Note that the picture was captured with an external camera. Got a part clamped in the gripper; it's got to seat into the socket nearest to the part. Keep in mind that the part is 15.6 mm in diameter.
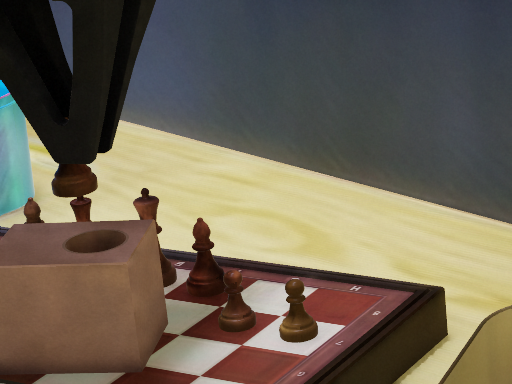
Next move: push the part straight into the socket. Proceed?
No. Move the part 4 mm right and 10 mm toward the camera. Then push it straight in.
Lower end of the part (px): (75, 190)
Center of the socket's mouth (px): (95, 241)
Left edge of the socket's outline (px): (64, 245)
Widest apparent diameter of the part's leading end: 46 px
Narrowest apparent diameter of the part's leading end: 14 px
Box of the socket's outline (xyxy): [65, 230, 126, 252]
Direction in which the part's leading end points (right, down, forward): [0.11, 0.94, 0.31]
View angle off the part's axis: 73°
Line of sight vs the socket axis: 70°
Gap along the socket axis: 15 mm
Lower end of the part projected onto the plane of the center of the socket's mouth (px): (81, 232)
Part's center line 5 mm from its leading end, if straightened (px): (73, 176)
